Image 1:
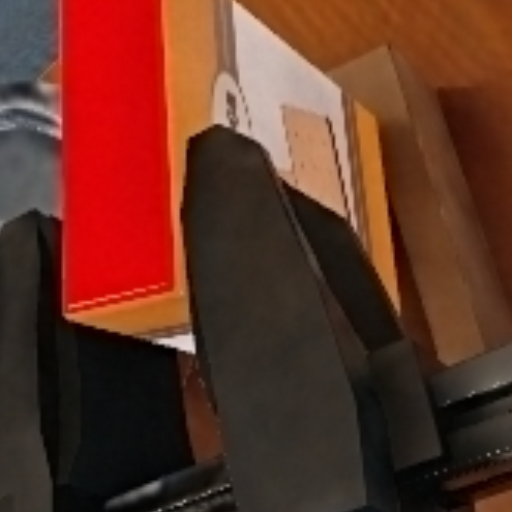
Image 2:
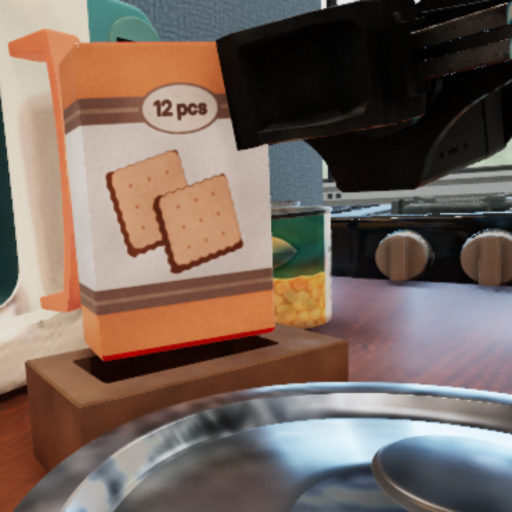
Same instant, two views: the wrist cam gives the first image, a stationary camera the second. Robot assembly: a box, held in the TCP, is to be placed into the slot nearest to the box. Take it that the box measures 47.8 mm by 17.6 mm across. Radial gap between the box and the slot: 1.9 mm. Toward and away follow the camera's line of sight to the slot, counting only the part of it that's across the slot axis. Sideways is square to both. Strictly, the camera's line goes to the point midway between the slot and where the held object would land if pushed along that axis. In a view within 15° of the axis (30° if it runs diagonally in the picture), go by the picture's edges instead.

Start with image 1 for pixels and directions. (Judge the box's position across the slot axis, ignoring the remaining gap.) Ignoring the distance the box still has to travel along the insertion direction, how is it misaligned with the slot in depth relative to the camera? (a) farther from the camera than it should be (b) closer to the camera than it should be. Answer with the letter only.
b

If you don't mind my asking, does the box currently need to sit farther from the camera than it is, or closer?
farther

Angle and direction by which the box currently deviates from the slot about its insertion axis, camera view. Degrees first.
9° clockwise

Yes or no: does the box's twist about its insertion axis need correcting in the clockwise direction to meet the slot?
No

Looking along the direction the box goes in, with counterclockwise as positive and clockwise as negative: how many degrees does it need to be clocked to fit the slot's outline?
9°
